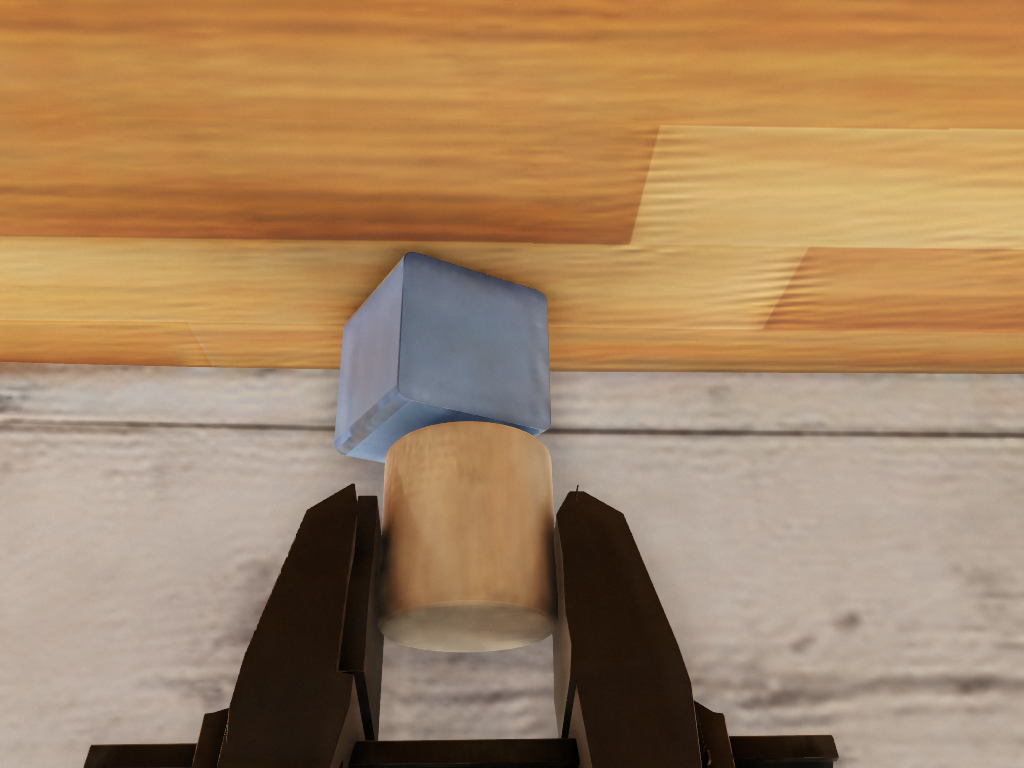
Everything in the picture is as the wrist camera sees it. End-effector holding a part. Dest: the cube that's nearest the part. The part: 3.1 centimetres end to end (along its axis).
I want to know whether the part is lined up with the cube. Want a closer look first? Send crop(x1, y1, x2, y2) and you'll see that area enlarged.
crop(260, 240, 770, 750)
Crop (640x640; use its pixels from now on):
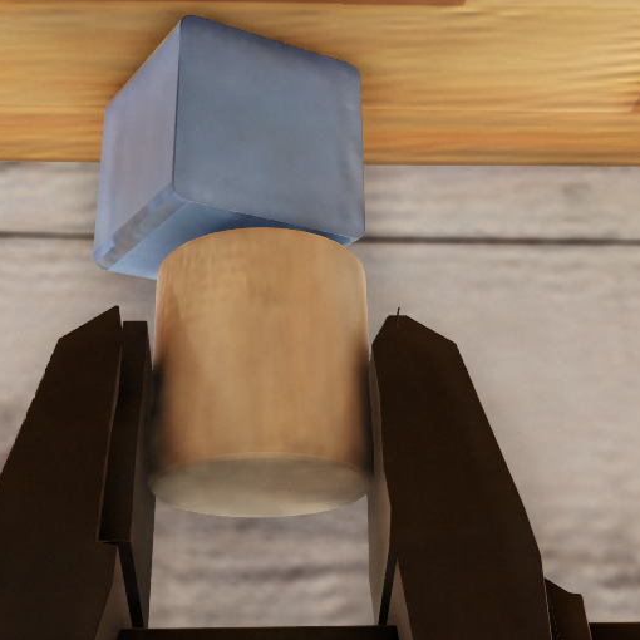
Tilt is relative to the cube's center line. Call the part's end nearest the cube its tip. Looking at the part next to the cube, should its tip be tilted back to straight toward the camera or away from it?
Its tip should be tilted back toward the camera.
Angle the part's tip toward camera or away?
toward
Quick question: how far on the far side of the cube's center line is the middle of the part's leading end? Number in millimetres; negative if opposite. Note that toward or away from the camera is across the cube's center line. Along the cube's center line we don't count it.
-4
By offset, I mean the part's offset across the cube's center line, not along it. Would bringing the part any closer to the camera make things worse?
Yes
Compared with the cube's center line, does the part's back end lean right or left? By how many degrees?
Right, 1 degree
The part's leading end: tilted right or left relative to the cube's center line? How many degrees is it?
Left, 1 degree
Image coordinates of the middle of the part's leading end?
[261, 272]
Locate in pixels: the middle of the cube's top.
[225, 255]
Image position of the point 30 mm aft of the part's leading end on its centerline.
[261, 486]
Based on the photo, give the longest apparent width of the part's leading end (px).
207 px
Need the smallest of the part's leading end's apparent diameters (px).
90 px
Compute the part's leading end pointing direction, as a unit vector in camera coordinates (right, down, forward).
[-0.02, -0.86, 0.50]
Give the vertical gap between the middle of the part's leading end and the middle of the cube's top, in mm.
4 mm
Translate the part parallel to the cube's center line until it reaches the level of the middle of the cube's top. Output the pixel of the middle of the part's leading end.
[262, 244]
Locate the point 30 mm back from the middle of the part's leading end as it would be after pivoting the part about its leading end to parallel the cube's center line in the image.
[258, 491]
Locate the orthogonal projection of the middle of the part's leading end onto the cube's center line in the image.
[224, 282]
